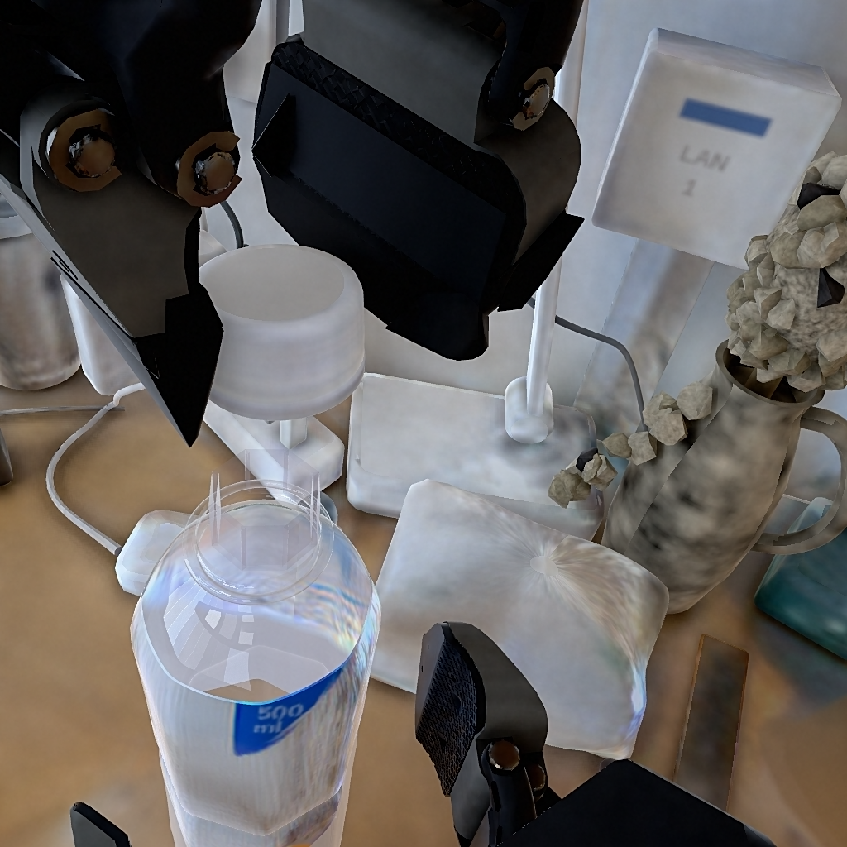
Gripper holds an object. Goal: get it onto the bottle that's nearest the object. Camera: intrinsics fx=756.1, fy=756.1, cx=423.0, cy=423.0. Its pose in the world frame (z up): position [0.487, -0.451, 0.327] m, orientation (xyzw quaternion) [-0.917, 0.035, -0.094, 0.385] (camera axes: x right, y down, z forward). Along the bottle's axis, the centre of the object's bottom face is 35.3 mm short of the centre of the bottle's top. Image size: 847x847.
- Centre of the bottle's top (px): x=265, y=488
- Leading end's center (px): x=281, y=366
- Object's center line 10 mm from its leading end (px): x=277, y=320
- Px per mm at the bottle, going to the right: 4.8
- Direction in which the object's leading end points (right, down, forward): [-0.07, 0.75, 0.66]
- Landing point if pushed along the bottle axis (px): x=278, y=494
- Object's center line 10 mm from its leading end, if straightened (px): x=282, y=321

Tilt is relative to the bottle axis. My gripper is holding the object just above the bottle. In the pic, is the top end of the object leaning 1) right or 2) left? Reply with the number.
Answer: 2

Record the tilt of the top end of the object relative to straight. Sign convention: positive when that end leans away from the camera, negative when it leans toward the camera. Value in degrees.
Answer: 3°

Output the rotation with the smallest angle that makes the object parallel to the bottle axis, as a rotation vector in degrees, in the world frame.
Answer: [3, 4, 0]

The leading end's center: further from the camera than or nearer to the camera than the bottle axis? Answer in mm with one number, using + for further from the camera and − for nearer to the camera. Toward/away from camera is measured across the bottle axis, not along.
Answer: -1.8

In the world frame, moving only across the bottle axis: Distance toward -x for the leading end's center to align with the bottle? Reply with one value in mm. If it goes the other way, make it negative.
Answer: 2.6

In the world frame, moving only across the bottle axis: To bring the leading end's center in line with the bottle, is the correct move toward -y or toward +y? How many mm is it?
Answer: 1.8 mm +y

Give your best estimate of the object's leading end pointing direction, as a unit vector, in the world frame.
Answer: [0.07, -0.05, -1.00]
